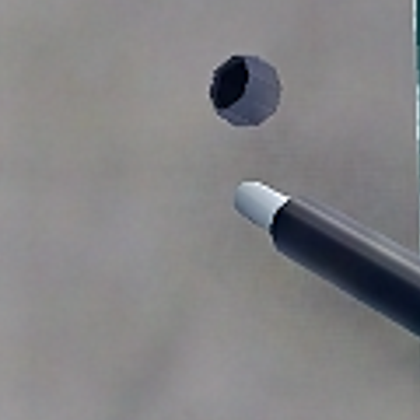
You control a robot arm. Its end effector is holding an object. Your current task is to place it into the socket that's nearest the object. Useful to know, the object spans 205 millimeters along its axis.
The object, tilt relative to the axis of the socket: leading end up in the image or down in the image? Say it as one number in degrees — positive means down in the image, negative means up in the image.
-5

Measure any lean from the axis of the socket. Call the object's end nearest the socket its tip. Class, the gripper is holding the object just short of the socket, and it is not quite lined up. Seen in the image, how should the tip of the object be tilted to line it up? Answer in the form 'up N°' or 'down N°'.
down 5°

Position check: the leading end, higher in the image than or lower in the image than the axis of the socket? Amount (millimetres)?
Lower, 6.8 mm

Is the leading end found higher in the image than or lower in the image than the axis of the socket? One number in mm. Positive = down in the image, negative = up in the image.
6.8

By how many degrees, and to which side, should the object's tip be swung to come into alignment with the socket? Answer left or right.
9 degrees, right

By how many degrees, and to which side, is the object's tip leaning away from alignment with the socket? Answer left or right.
9 degrees, left

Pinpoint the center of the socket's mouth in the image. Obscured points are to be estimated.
(245, 90)

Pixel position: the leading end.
(249, 198)

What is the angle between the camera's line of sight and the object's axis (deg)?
22°

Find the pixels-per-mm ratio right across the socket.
15.0

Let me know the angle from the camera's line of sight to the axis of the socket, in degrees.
10°

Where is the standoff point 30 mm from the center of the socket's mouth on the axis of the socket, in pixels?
(331, 131)

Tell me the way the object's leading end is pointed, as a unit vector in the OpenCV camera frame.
[-0.26, -0.07, 0.96]

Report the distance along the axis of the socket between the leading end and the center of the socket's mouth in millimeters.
Unclear from nearly end-on: probably 0 to 6 mm. A side view would settle it.

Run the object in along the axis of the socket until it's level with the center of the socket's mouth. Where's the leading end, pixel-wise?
(243, 194)

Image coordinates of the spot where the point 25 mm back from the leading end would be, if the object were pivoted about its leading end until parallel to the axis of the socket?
(320, 244)
